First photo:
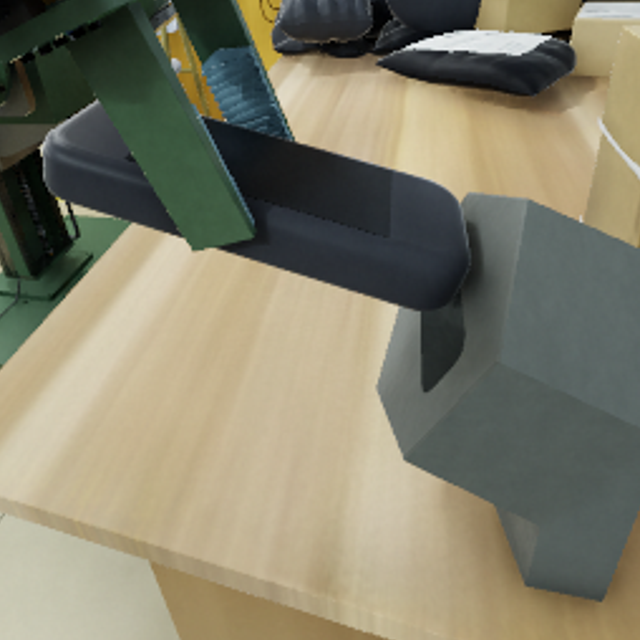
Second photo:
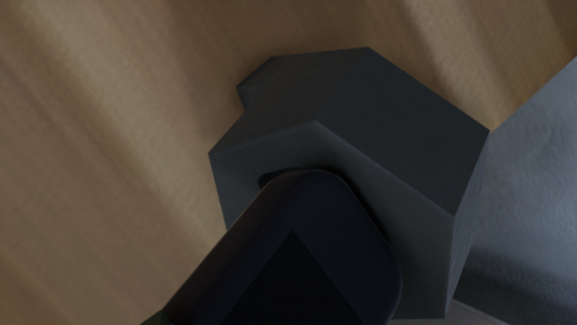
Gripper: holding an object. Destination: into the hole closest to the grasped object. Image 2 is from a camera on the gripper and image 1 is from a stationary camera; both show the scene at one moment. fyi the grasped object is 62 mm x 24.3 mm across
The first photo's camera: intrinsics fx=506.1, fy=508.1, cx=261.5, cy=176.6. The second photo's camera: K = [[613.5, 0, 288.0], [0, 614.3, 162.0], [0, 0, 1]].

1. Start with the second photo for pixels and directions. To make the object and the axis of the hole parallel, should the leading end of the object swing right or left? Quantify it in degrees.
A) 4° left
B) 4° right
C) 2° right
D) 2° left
A
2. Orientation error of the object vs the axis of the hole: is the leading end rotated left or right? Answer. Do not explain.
right
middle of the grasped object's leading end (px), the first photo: (458, 249)
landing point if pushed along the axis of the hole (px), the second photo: (357, 211)
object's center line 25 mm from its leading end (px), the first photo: (393, 230)
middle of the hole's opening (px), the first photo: (439, 307)
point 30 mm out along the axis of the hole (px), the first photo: (367, 274)
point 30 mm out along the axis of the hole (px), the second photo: (289, 295)
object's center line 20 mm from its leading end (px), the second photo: (324, 260)
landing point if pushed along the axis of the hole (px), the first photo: (467, 253)
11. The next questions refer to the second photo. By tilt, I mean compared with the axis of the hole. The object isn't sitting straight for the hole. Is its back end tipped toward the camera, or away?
Away
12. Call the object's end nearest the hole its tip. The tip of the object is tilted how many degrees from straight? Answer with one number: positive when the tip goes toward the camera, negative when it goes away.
+8°
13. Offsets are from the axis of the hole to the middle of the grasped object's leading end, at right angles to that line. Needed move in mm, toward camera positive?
-22.8 mm
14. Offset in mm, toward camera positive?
22.8 mm
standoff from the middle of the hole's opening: 3.7 mm
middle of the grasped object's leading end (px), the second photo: (353, 218)
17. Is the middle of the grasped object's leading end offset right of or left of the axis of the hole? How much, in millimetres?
5.7 mm right
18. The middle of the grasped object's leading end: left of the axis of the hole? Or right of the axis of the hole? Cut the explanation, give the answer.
right
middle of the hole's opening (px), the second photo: (324, 236)
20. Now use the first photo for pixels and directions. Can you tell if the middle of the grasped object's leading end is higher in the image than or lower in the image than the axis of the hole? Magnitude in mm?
23.1 mm higher
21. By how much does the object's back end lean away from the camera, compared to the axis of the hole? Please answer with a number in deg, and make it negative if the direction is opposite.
4
